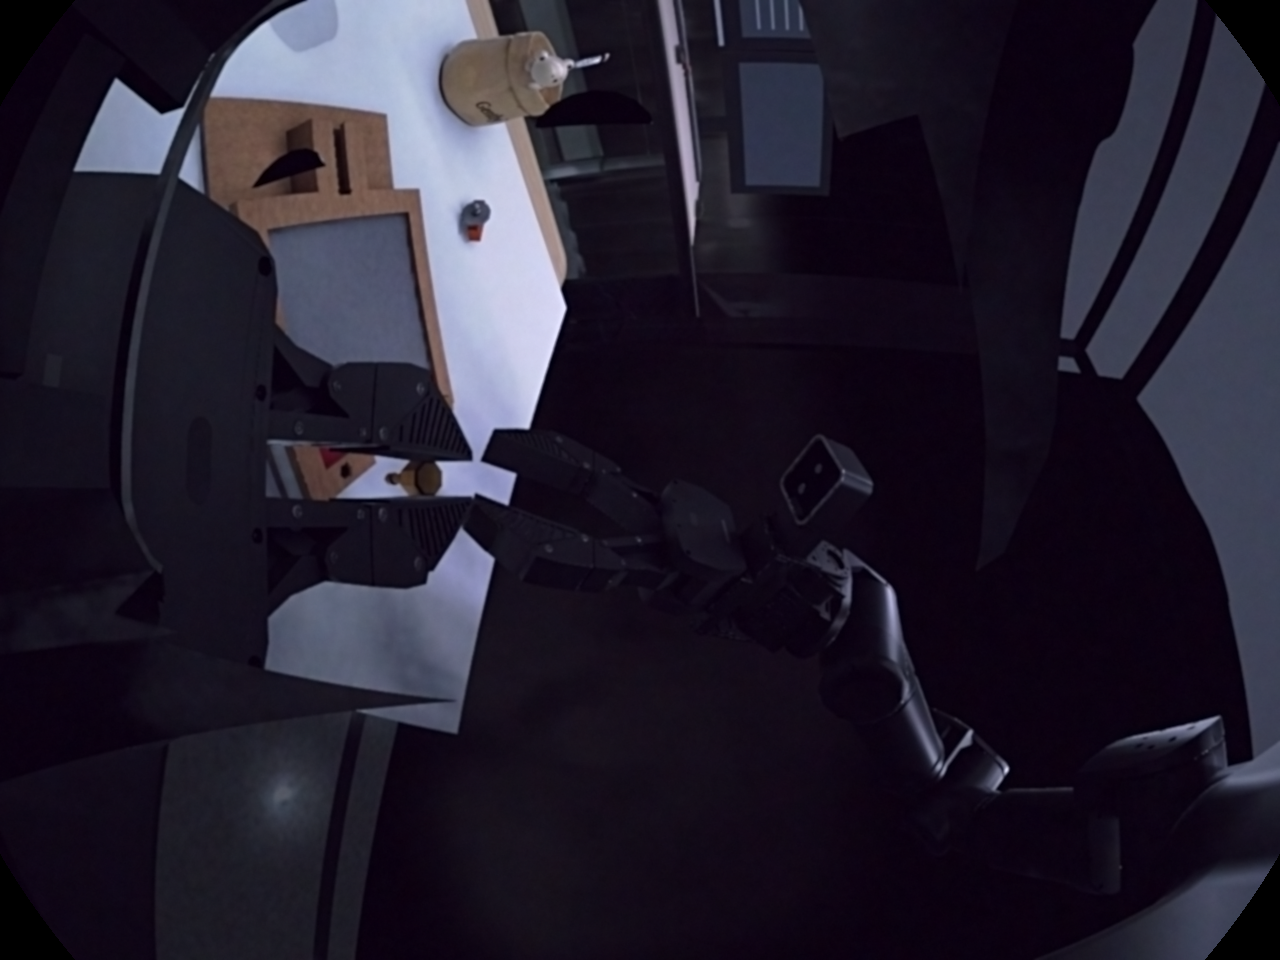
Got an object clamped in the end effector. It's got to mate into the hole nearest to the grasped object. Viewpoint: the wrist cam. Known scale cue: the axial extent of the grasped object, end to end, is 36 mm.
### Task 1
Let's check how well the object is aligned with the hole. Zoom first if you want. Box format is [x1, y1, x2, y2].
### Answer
[300, 420, 480, 600]
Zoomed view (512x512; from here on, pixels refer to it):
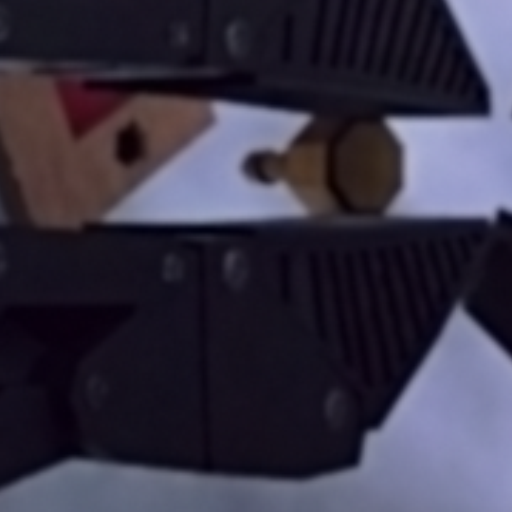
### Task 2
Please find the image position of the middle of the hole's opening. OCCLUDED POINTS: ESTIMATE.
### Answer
(132, 147)
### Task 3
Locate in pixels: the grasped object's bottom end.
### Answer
(245, 167)
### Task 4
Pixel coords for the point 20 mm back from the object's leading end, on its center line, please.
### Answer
(309, 166)
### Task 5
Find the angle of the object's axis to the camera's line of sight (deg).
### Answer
31
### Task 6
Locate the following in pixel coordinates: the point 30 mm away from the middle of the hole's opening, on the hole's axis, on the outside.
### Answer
(256, 150)
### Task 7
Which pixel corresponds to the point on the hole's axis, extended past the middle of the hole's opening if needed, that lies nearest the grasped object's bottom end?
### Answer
(255, 150)
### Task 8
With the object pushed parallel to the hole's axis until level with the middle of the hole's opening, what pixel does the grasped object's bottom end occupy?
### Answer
(121, 163)
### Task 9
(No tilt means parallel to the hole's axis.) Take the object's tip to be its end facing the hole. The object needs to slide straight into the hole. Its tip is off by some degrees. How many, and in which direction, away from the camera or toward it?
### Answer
19 degrees, away from the camera.
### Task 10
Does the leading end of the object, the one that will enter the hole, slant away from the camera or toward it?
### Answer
away
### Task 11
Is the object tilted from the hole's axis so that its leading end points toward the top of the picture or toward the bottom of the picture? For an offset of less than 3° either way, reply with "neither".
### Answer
neither
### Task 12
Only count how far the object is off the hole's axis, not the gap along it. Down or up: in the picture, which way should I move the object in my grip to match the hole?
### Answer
up
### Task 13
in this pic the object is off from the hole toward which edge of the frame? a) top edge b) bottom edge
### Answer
b
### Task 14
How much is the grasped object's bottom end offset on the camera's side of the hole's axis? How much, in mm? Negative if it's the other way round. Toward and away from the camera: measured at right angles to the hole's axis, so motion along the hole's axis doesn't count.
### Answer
3
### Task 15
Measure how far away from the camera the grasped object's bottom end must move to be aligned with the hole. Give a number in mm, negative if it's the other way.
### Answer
3
